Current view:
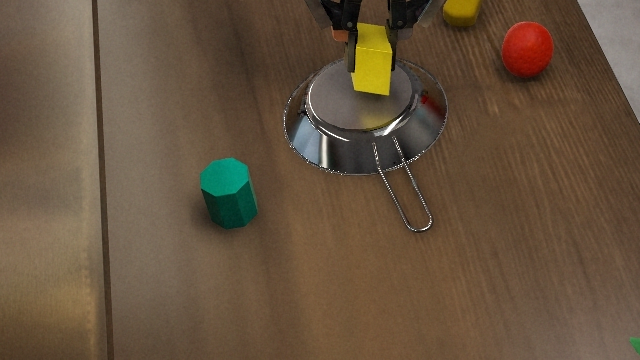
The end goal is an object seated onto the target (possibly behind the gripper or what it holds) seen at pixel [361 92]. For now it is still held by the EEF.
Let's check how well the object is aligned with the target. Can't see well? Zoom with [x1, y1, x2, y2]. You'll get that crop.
[260, 0, 470, 210]
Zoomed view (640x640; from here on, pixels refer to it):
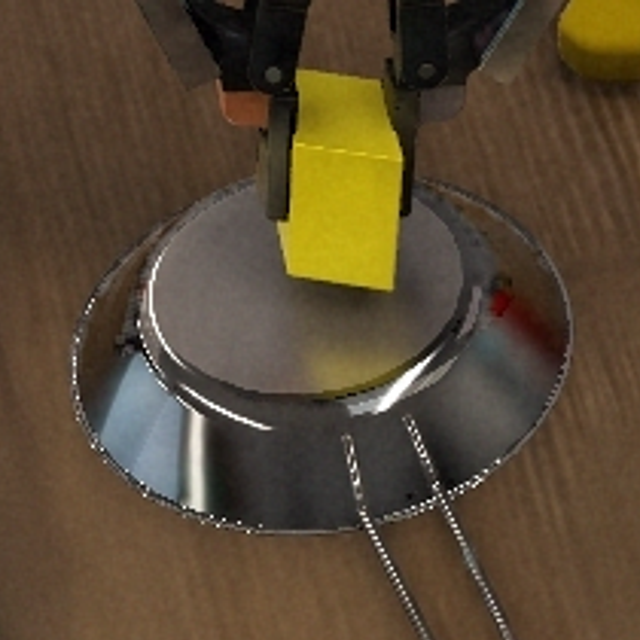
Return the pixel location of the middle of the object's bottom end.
(331, 243)
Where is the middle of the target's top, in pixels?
(310, 281)
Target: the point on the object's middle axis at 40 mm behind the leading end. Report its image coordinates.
(339, 112)
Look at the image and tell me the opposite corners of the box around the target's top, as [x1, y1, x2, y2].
[140, 163, 480, 407]
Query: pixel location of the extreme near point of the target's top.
(327, 404)
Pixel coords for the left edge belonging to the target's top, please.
(140, 306)
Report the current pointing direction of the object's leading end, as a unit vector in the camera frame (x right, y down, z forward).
[-0.03, 0.79, 0.62]
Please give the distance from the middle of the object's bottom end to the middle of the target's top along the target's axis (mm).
10.3 mm
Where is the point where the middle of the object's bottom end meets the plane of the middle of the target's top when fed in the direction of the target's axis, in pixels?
(335, 270)
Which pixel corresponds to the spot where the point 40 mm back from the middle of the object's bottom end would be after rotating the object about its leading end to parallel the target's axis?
(315, 131)
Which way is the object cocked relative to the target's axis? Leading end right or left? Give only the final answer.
left
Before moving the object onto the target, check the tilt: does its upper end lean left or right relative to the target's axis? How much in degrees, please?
right, 10°
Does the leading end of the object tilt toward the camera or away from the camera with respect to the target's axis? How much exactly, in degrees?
toward, 10°
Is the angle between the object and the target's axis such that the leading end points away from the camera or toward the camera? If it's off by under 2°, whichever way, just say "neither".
toward
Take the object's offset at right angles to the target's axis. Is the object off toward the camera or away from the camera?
away from the camera
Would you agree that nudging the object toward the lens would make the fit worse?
No
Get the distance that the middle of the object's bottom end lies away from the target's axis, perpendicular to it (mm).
7.4 mm
